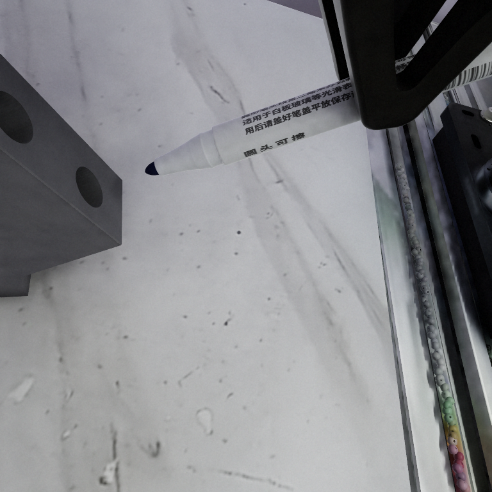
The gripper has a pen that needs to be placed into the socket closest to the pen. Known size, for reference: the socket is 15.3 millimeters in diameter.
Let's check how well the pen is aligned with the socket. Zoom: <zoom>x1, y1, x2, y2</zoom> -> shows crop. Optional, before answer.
<zoom>10, 70, 300, 360</zoom>
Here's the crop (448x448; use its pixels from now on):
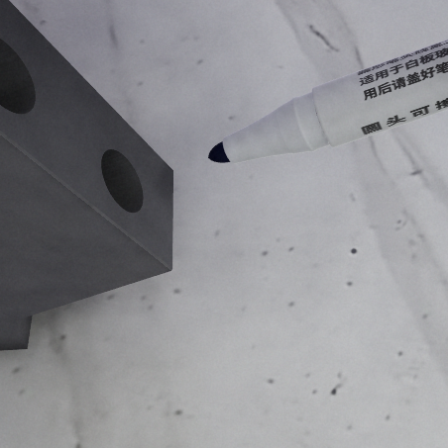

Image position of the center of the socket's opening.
(123, 181)

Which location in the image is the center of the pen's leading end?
(208, 157)

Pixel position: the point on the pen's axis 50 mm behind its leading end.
(429, 81)

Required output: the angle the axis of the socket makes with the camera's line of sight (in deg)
61 degrees

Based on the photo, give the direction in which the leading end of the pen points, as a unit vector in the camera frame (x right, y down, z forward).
[-0.94, 0.28, 0.19]

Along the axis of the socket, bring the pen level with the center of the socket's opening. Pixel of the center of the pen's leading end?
(114, 191)

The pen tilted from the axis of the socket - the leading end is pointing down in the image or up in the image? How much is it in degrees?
0 degrees

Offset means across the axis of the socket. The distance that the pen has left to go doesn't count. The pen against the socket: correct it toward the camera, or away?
away

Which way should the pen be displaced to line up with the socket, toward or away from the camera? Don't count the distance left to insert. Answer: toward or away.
away
